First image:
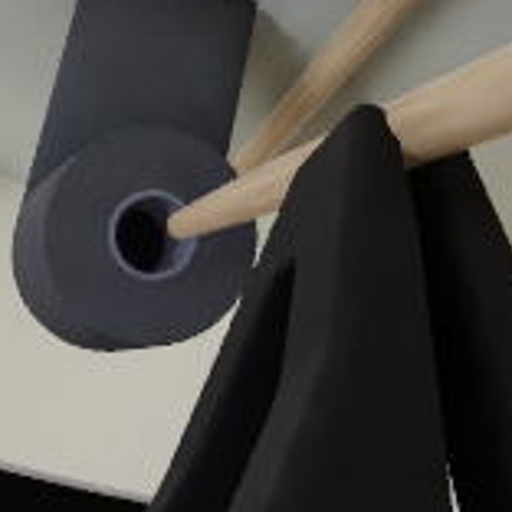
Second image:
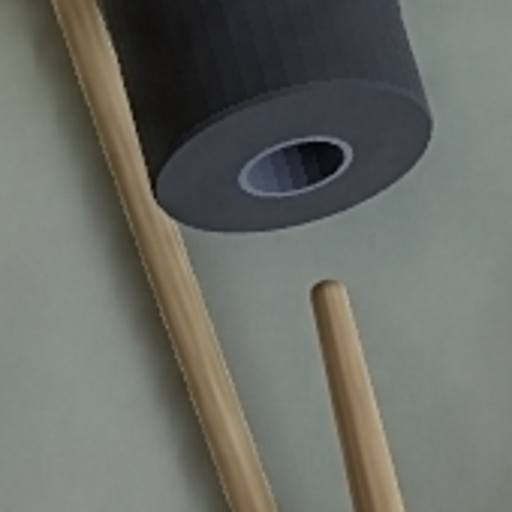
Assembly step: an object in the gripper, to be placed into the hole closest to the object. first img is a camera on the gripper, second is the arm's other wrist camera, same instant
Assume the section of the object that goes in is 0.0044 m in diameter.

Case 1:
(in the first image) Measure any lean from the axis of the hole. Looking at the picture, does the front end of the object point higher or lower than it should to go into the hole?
lower
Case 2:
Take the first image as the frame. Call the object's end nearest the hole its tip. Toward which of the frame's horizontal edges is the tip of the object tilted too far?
Toward the bottom edge
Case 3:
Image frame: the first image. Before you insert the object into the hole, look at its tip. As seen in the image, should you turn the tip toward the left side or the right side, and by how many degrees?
The right side, 4 degrees
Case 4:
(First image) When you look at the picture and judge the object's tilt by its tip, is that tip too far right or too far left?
The tip is too far left.
